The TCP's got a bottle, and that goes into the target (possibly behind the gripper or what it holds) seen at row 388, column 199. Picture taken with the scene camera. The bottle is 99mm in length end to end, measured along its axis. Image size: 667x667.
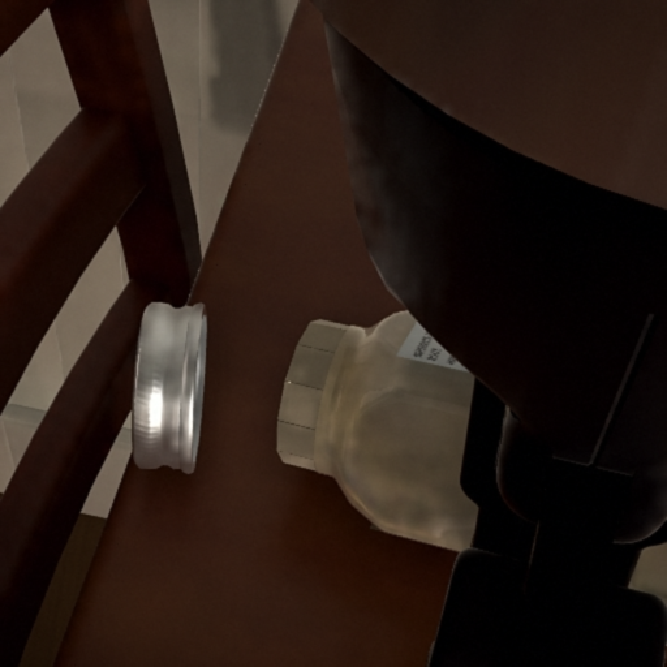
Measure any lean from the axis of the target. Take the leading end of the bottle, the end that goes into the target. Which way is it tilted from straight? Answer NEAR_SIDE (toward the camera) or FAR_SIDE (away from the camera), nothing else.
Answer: FAR_SIDE
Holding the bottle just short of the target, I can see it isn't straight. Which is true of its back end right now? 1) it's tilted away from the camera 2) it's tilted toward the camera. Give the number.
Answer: 2
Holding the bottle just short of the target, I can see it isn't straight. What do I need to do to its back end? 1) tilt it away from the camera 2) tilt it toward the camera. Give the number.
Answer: 1
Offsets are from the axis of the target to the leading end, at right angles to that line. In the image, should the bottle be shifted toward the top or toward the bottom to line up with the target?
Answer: Toward the bottom
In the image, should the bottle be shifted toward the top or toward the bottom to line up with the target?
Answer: Toward the bottom
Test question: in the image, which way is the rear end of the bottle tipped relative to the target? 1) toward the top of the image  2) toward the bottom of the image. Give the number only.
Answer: 2
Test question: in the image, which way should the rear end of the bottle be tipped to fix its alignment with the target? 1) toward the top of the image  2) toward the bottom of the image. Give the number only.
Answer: 1
